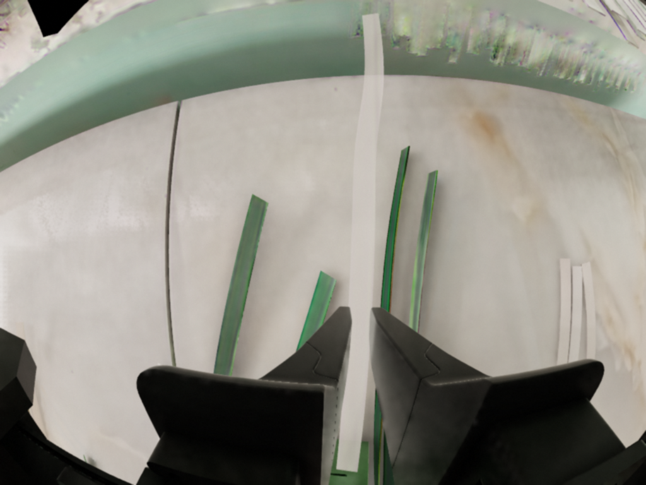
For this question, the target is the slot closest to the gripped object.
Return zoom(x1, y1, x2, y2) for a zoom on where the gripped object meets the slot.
zoom(290, 385, 390, 485)
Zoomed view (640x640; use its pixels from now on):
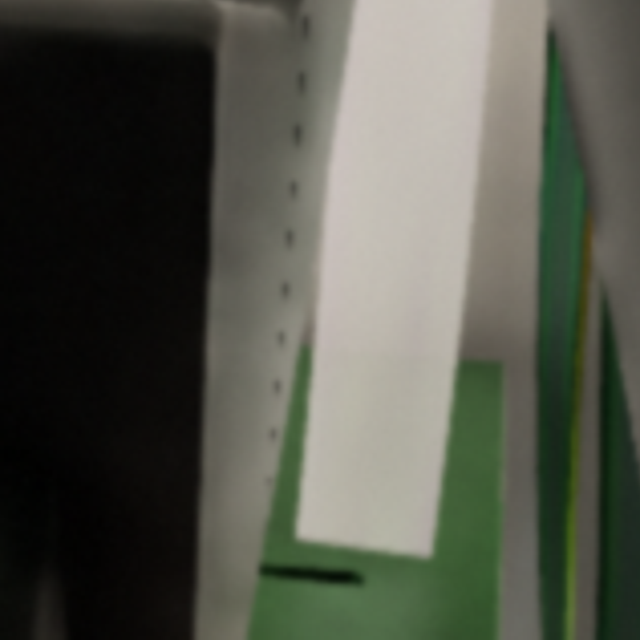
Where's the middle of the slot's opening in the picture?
[283, 571]
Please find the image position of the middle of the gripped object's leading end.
[363, 548]
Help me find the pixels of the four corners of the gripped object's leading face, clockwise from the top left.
[297, 534], [431, 555], [430, 560], [295, 539]
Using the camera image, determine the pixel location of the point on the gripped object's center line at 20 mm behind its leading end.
[397, 301]
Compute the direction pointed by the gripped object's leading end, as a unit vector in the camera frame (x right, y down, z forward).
[-0.08, 0.99, -0.13]
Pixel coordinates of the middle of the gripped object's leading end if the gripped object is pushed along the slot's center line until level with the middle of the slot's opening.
[362, 557]
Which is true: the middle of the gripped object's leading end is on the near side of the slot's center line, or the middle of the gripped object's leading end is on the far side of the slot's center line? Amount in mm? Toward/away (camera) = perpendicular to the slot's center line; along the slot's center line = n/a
2.5 mm to the far side
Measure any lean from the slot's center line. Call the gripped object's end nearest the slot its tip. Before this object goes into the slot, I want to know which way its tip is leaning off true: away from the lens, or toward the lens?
Away from the lens
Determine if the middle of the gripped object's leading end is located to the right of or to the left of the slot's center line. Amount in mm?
4.9 mm right
